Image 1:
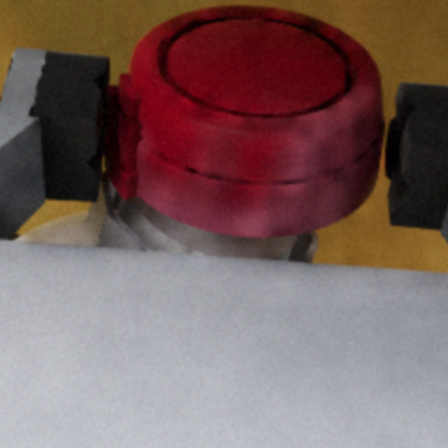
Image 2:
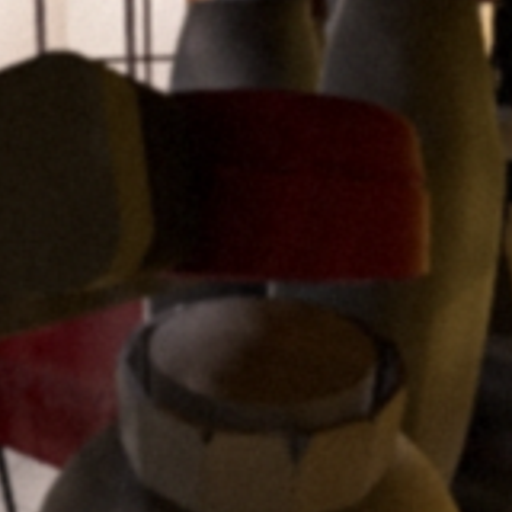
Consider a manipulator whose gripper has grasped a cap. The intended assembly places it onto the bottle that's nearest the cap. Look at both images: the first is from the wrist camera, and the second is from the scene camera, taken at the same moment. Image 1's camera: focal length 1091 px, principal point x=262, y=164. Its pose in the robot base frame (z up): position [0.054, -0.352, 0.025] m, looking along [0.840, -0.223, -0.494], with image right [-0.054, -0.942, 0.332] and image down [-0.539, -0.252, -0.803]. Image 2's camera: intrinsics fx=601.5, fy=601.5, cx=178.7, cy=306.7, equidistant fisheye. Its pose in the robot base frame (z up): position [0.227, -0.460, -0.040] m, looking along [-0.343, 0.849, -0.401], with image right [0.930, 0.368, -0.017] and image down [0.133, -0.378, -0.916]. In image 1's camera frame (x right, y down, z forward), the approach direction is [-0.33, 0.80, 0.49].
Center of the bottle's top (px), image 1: x=214, y=203
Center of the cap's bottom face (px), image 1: x=241, y=156
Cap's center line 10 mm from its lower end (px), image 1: x=246, y=106
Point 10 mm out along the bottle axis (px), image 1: x=233, y=156
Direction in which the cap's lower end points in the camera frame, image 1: [-0.08, 0.81, 0.58]
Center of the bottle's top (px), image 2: x=263, y=342
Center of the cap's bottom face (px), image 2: x=250, y=263
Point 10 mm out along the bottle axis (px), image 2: x=266, y=273
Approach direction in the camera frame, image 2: [0.02, 0.92, 0.40]
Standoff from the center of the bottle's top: 11.5 mm
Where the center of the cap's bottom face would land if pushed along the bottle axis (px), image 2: x=248, y=343
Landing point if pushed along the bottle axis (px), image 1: x=220, y=210
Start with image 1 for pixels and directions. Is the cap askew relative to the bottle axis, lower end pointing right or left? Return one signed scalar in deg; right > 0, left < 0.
14
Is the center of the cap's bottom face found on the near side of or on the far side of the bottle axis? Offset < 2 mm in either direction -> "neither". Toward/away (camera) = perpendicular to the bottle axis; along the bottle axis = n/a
neither
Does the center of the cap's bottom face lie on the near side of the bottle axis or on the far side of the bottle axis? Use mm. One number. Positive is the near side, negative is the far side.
1.6
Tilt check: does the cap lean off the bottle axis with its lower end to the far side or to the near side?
Far side
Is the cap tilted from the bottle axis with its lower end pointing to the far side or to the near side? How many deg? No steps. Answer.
7° to the far side
